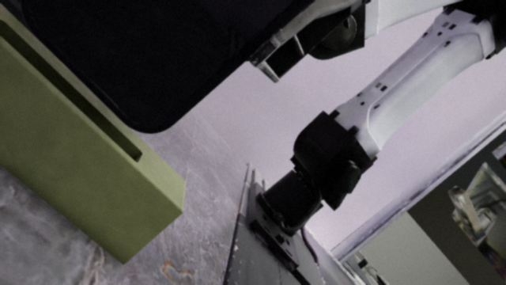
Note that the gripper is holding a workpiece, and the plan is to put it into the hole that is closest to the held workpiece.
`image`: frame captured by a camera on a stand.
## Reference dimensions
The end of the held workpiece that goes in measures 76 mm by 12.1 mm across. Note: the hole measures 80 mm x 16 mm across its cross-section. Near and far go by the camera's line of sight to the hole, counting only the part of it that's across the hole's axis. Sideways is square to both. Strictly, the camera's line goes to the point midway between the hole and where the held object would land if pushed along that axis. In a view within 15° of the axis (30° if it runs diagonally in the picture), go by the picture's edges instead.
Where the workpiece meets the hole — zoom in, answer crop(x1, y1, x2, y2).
crop(0, 0, 240, 240)
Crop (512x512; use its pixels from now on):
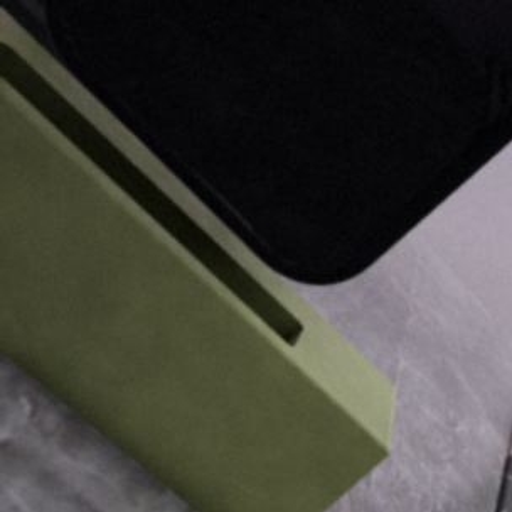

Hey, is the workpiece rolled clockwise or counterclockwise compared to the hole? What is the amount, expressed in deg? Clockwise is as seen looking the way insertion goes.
2° clockwise

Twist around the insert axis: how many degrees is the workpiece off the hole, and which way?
2°, clockwise

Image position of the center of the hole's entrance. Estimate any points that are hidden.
[152, 199]

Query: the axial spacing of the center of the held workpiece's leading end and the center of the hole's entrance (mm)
9.4

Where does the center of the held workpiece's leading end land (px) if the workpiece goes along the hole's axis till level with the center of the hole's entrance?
[147, 201]

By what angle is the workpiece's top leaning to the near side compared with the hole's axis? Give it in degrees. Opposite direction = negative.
7

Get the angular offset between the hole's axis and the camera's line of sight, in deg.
71

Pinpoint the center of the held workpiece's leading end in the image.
[182, 168]

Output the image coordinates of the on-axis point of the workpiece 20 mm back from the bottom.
[251, 100]

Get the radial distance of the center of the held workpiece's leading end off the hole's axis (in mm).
2.8
